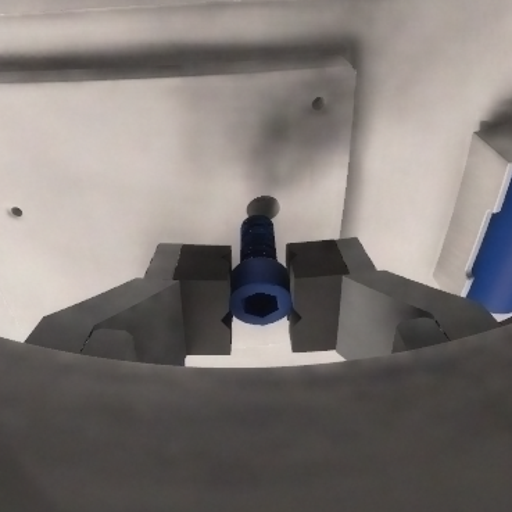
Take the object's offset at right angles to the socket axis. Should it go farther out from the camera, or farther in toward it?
Farther out from the camera, 2.7 mm.
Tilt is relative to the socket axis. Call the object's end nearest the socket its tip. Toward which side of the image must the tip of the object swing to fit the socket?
Left
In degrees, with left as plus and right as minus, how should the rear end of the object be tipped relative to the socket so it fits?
-5°
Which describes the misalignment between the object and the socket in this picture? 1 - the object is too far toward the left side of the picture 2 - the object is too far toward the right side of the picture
1
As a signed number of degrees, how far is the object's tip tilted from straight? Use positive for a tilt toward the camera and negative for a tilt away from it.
-9°
